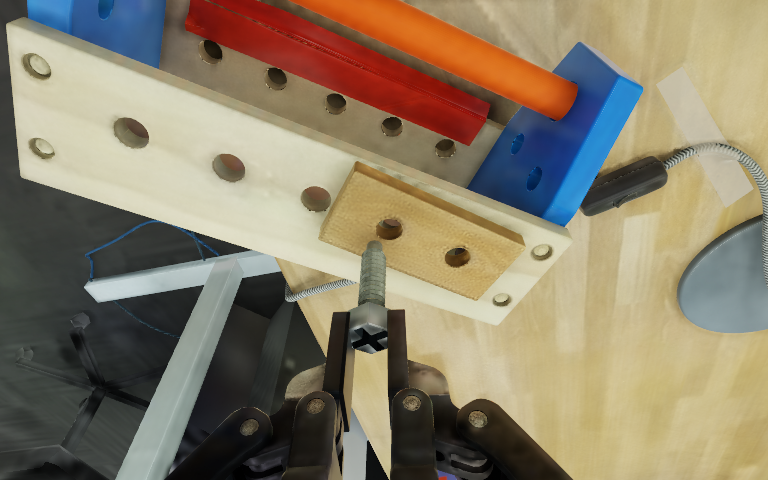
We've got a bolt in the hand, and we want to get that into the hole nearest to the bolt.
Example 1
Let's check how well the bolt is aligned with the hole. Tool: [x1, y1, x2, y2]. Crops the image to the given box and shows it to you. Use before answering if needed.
[300, 200, 420, 320]
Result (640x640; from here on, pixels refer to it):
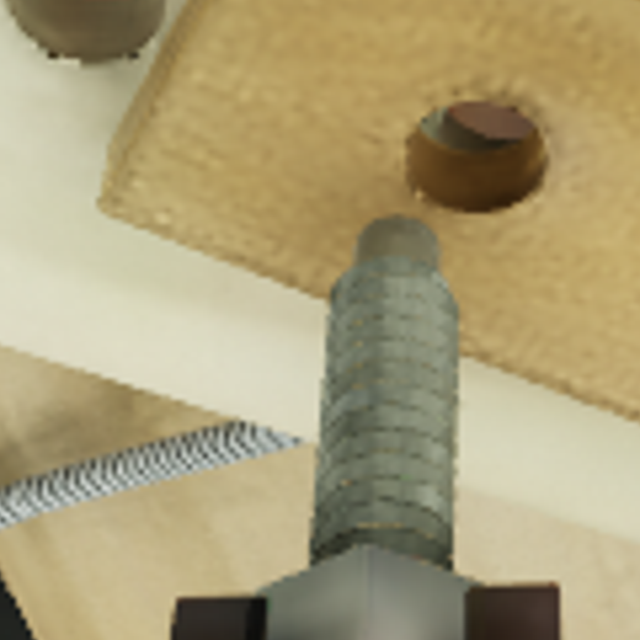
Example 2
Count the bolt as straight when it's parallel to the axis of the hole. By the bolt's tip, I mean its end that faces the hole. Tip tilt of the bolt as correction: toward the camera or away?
As correction, the tip should be tilted 3.3° away from the camera.
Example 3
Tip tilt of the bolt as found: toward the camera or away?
As found, the tip is tilted 3.3° toward the camera.
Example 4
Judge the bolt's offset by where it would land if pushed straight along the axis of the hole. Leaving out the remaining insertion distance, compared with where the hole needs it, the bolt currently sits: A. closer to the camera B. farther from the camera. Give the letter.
B
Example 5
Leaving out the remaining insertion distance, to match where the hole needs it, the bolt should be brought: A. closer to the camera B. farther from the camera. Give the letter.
A
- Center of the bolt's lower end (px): (397, 244)
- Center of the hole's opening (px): (476, 161)
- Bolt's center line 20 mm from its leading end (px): (388, 415)
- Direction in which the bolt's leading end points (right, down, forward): [0.02, -0.67, 0.74]
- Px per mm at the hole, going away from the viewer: 9.3
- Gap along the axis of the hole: 4.5 mm
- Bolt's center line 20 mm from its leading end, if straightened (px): (390, 405)
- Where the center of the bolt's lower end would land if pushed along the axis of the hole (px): (399, 211)
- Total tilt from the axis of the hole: 3.3 degrees
